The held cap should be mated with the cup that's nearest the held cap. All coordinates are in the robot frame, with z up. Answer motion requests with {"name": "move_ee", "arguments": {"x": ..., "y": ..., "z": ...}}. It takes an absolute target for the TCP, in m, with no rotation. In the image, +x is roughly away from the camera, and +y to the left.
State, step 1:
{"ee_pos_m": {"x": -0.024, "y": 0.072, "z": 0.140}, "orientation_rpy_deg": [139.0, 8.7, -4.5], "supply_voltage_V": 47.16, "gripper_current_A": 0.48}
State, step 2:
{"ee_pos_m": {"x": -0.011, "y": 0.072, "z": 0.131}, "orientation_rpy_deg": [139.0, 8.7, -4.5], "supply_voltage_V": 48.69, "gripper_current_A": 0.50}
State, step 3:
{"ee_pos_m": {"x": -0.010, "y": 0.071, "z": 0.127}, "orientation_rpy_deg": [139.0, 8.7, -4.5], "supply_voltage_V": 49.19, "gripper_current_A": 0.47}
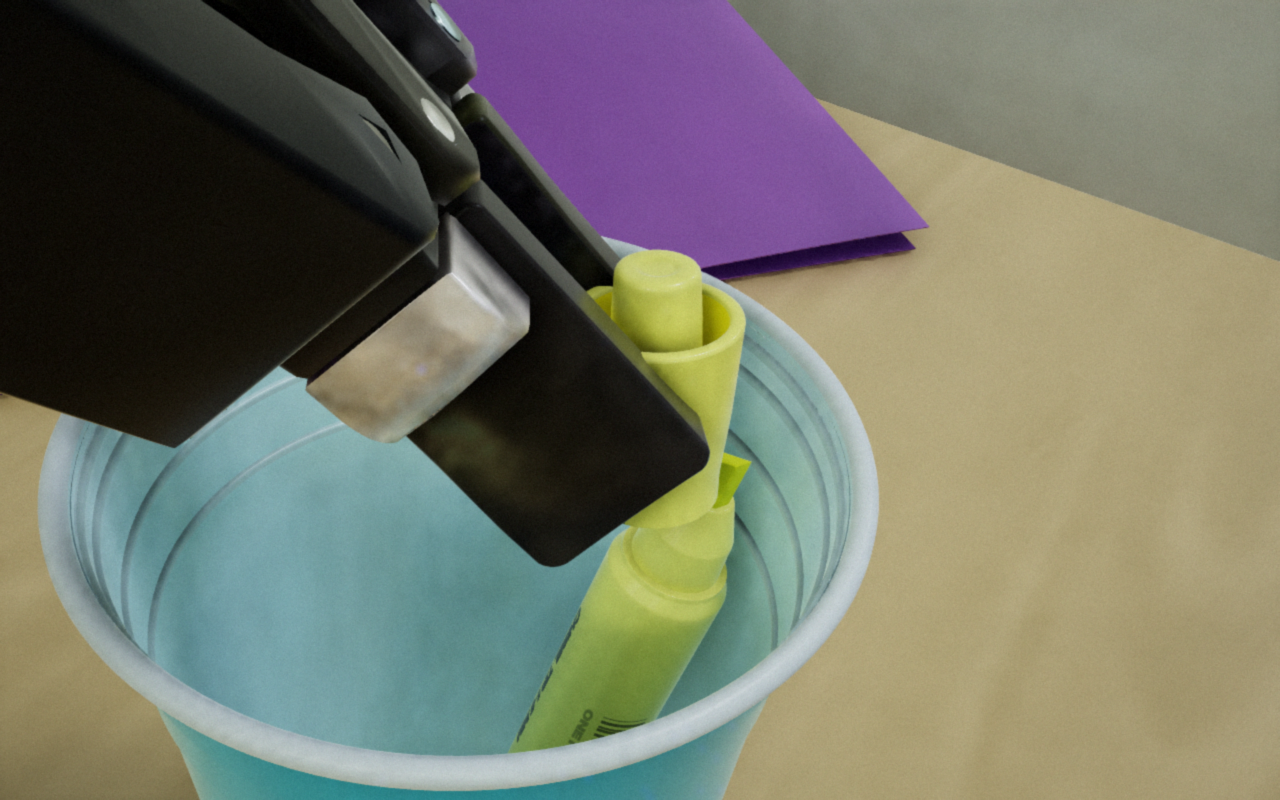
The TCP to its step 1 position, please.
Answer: {"name": "move_ee", "arguments": {"x": -0.024, "y": 0.072, "z": 0.140}}
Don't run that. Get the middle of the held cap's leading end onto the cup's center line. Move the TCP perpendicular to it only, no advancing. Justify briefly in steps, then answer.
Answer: Now at {"x": -0.010, "y": 0.071, "z": 0.127}
Move by {"x": 0.014, "y": 0.019, "z": 0.000}
x: -0.010 + 0.014 = 0.004
y: 0.071 + 0.019 = 0.090
z: 0.127 + 0.000 = 0.127
Answer: {"name": "move_ee", "arguments": {"x": 0.004, "y": 0.090, "z": 0.127}}
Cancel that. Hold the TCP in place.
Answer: {"name": "move_ee", "arguments": {"x": -0.010, "y": 0.071, "z": 0.127}}
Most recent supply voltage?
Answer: 49.19 V
